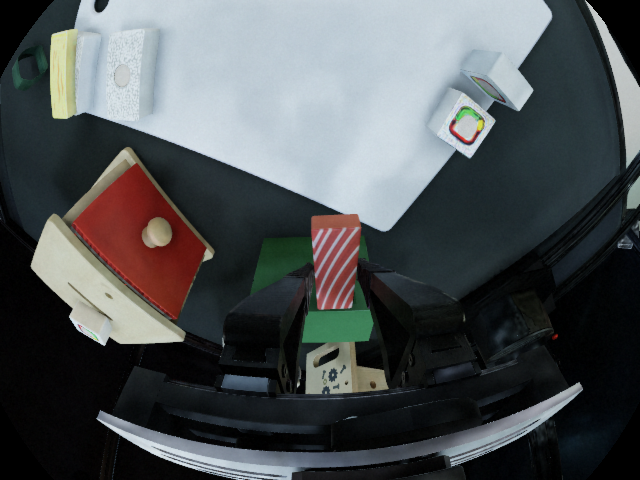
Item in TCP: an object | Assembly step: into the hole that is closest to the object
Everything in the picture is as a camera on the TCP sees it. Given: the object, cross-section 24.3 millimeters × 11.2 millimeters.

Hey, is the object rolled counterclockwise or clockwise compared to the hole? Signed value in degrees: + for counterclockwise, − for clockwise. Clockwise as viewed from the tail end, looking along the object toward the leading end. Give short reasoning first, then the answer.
Across its leading end, its midline runs from (317, 303) to (351, 301)
Matched to the hole, that would run from (317, 303) to (351, 302)
So it's rolled about 2° counterclockwise
Answer: 2

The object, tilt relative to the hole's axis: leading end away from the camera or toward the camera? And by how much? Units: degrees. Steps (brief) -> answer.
If it were straight, the object would be seen about 34° from end-on
It's seen about 32° from end-on
Its tail end leans 34 - 32 = 2° toward the camera, so its leading end points away from the camera
Answer: away, 2°

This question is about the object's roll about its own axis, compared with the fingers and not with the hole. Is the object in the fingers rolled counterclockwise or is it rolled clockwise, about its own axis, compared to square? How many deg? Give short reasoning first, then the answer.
Across its leading end, its midline runs from (317, 303) to (351, 301)
Square in the fingers, that would run from (317, 303) to (351, 302)
So it's rolled about 1° counterclockwise
Answer: counterclockwise, 1°

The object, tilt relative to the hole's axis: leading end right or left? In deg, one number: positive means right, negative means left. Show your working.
Leading end at (334, 302)
50 mm back along its center line: (335, 255)
If it were straight, that would be at (334, 253)
The difference has a component of 0.6 px right
At about 1.78 px/mm, that's 0.6 / 1.78 = 0.3 mm
Its tail end leans asin(0.3 / 50) = 0° that way
Answer: 0

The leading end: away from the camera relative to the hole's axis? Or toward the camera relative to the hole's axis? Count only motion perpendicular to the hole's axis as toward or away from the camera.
toward

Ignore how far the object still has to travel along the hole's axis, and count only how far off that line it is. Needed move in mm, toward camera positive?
-12.9 mm

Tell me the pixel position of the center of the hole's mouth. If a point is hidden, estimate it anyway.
(338, 297)

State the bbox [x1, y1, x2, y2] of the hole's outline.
[320, 289, 356, 305]

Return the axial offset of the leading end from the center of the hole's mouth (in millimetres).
11.0 mm

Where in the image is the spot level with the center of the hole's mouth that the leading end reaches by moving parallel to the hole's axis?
(334, 310)

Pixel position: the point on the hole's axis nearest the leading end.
(338, 288)
